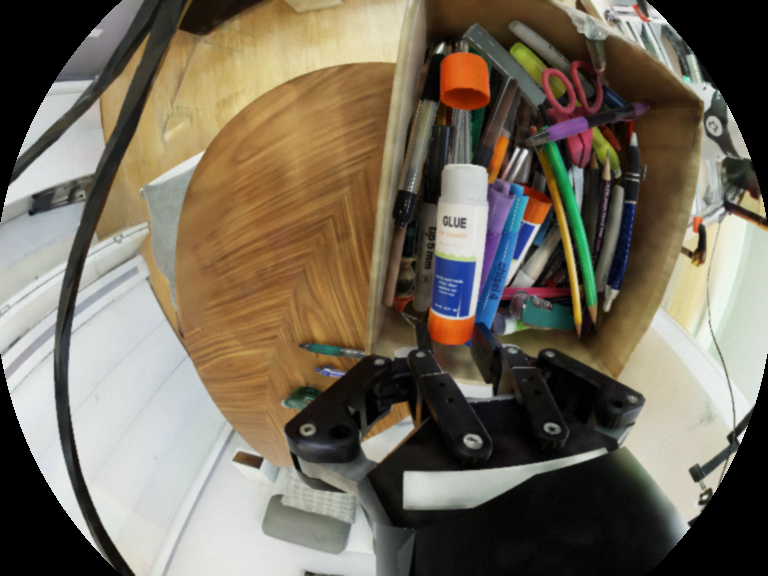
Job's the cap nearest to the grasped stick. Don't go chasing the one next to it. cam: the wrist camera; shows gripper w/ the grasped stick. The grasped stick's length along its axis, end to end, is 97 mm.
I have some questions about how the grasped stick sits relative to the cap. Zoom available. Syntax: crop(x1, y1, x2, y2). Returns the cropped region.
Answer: crop(330, 0, 660, 330)
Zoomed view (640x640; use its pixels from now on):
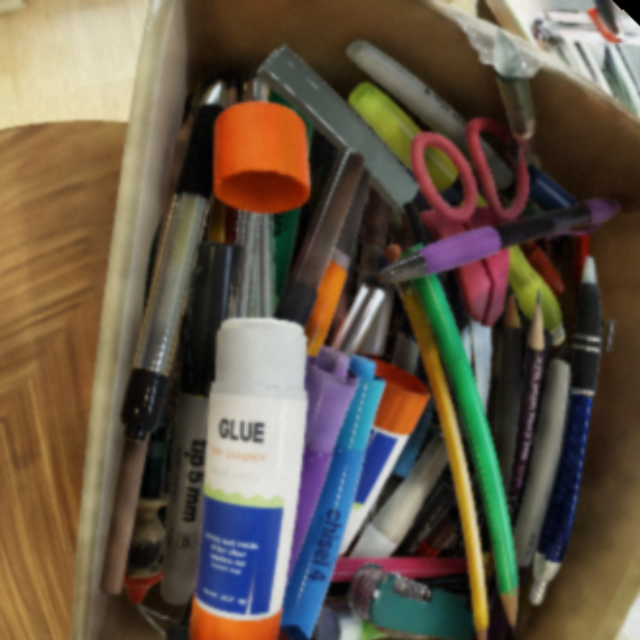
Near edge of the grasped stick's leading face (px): (262, 316)
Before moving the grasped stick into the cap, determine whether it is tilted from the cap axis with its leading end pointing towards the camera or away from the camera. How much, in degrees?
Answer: 8° towards
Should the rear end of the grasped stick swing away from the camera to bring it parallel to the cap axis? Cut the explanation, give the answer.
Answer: No
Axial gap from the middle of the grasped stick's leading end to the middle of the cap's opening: 40.8 mm
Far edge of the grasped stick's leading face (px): (262, 328)
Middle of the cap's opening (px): (261, 192)
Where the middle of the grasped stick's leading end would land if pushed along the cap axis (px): (261, 193)
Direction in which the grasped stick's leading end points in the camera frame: [0.01, -0.95, -0.32]
